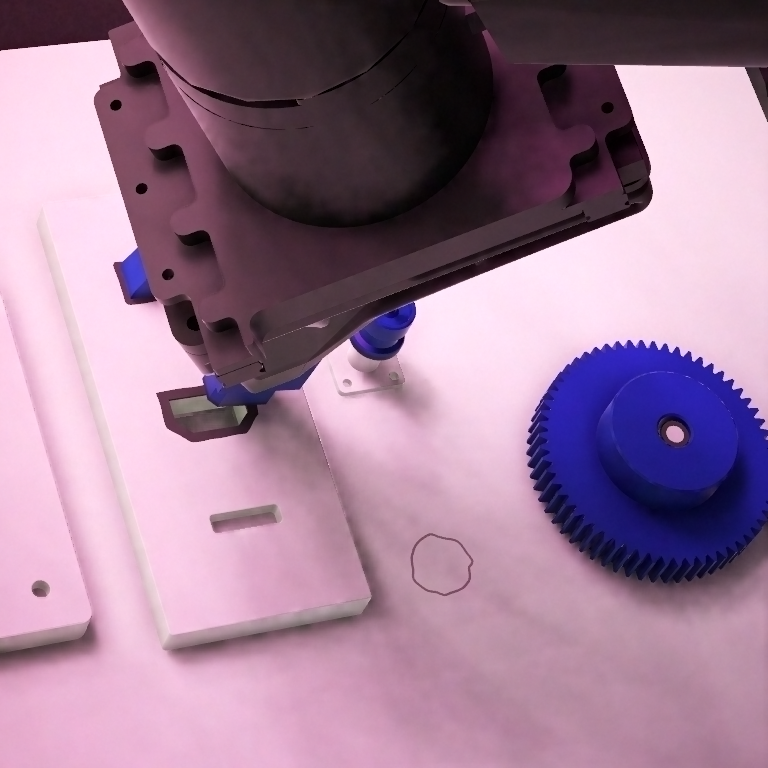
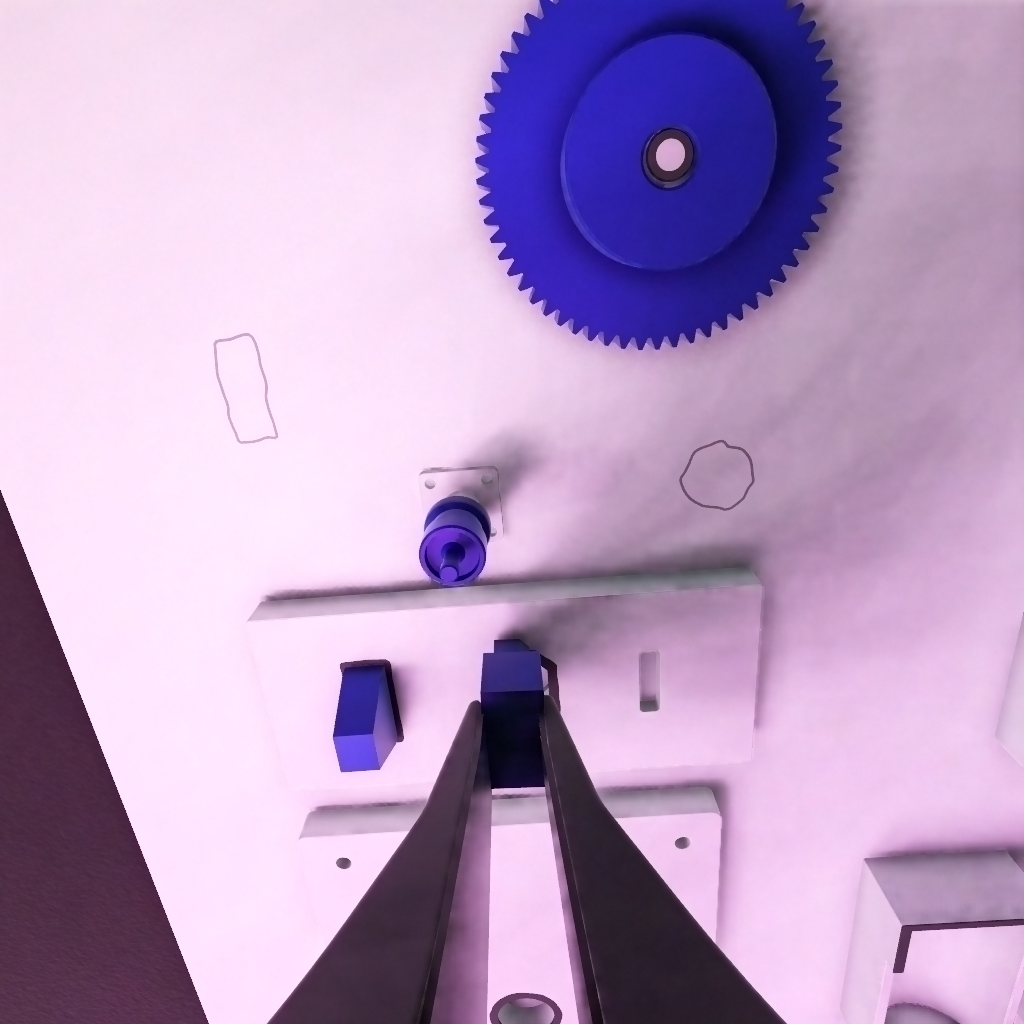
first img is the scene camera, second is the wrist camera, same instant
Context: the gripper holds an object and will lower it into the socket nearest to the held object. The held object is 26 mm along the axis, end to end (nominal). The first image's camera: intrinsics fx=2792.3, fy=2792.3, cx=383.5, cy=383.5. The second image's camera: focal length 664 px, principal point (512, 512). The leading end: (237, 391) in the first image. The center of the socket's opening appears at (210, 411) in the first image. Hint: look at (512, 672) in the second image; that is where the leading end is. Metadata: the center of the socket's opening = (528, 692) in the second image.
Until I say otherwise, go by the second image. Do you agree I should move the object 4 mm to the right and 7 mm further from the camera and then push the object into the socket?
No. Tilt the object's tail end 6.9° further from the camera, pivoting on its leading end. Then make that move, and guide it straight in.
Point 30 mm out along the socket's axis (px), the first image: (239, 348)
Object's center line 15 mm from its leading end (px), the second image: (513, 708)
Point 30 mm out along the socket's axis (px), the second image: (532, 788)
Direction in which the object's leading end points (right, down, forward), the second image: [-0.01, -0.26, 0.97]
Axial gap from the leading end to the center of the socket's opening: 2 mm
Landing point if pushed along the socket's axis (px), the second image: (512, 666)
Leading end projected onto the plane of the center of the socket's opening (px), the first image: (235, 395)
